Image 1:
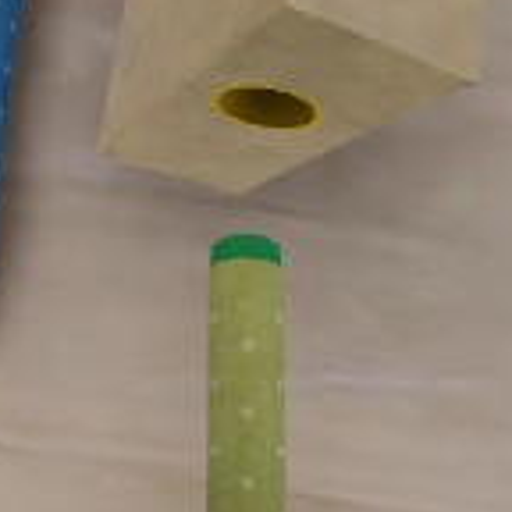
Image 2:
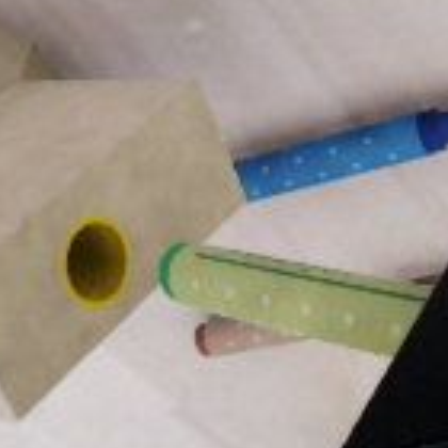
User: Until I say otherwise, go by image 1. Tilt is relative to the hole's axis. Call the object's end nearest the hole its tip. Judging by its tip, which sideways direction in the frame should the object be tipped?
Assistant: Right
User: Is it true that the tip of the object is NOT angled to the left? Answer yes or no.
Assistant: no
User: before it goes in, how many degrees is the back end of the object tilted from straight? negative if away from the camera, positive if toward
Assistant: +8°
